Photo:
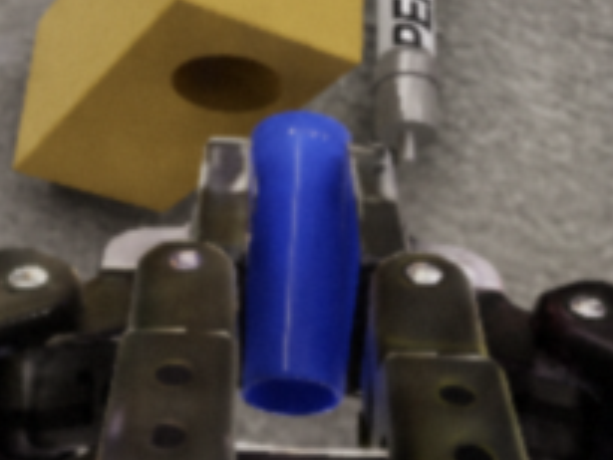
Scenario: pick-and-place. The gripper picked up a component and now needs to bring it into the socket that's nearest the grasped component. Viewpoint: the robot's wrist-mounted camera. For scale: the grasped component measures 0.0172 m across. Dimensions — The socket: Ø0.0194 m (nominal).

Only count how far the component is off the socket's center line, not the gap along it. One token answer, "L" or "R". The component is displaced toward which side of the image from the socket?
R

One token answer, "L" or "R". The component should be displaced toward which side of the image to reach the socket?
L

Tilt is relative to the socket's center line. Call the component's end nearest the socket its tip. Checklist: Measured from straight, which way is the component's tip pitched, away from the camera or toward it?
The tip is pitched 6° away from the camera.

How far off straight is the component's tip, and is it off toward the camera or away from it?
6°, away from the camera

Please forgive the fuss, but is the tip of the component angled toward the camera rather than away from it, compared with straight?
No
